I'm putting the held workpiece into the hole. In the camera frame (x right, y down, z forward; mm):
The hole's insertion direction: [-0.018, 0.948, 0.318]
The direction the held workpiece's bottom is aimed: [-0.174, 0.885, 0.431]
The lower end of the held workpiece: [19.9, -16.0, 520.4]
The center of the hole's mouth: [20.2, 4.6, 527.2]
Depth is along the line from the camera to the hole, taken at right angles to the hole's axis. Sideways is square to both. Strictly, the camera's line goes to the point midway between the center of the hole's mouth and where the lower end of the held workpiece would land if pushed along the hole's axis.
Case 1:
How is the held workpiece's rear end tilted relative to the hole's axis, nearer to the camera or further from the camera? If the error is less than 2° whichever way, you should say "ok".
Nearer
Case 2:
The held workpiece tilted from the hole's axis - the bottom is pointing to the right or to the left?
Left
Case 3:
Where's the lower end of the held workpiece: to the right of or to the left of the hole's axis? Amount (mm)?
Left, 1 mm
